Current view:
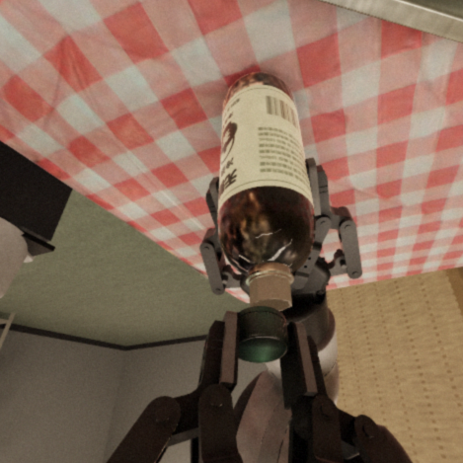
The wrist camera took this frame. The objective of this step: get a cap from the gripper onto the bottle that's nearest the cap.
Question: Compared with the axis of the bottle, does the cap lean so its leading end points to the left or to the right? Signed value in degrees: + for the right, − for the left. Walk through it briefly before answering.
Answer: Leading end at [259, 322]
10 mm back along its center line: [259, 338]
If it were straight, that would be at [260, 340]
The difference has a component of 0.1 px to the right
At about 1.86 px/mm, that's 0.1 / 1.86 = 0.1 mm
Its tail end leans asin(0.1 / 10) = 1° that way, so its leading end points to the left
=> -1
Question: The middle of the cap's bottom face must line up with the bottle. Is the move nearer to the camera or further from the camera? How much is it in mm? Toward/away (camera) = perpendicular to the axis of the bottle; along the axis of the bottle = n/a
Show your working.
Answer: Leading end at [259, 322], bottle at [271, 305]
Gap along the axis ≈ 8.3 mm
Pushed straight on, it lands at [258, 307]
Its miss has a component of 1.7 px further from the camera
Scale that way ≈ 0.56 px/mm
Offset = 1.7 / 0.56 = 3.0 mm
=> Nearer, 3.0 mm
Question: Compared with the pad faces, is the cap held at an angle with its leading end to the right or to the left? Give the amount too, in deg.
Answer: 0°
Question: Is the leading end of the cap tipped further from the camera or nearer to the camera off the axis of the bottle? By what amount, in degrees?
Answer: Further, 20°
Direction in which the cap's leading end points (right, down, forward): [-0.03, -0.66, 0.75]
